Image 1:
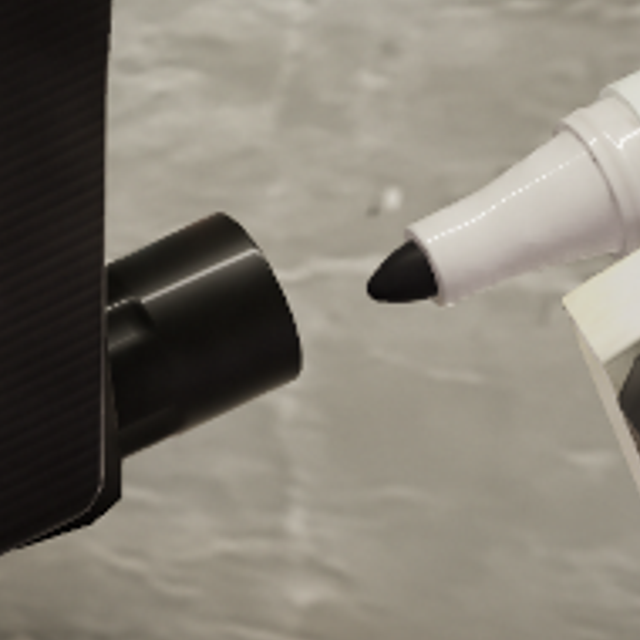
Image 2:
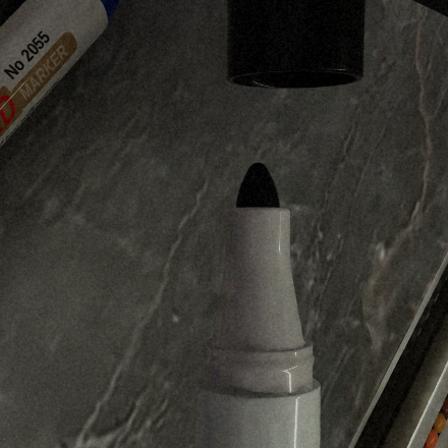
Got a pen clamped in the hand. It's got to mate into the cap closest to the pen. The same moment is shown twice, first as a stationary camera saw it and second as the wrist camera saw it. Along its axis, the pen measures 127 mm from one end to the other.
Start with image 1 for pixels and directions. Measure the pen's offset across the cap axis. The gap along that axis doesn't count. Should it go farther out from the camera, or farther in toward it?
Farther in toward the camera, 1.1 mm.
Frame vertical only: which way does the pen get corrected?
Toward the top
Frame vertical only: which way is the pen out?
Toward the bottom
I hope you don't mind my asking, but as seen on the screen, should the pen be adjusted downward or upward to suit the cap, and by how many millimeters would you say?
Upward, 3.5 mm
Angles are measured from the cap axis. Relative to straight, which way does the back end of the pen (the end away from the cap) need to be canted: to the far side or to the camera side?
Far side
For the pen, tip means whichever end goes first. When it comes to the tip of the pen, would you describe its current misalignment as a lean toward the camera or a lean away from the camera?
Away
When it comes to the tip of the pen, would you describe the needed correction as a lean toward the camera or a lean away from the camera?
Toward
